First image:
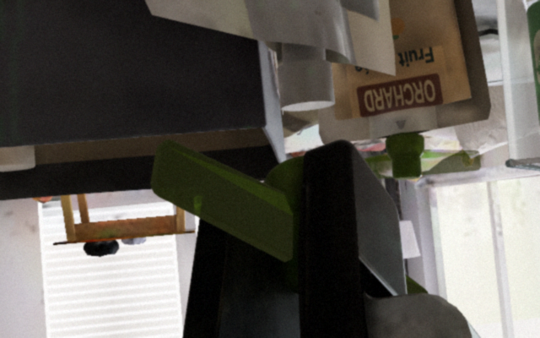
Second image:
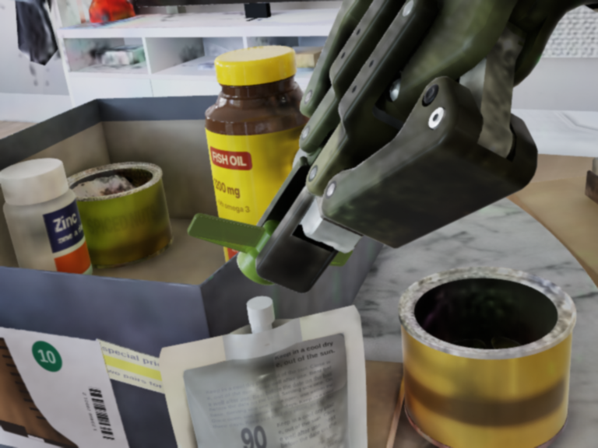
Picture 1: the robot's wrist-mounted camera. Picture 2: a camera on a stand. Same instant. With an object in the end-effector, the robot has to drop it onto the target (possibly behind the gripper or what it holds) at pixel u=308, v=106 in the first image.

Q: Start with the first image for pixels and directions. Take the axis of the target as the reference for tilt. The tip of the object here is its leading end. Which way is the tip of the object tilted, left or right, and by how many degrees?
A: Right, 3 degrees
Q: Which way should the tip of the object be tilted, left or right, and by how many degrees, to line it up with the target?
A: Left, 3 degrees
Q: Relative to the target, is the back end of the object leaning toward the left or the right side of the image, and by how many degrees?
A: Toward the left side, 3 degrees
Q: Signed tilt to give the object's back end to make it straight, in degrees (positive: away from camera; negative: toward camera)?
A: +34°
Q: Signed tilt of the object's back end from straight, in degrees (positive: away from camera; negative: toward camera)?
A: -34°
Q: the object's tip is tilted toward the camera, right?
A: no
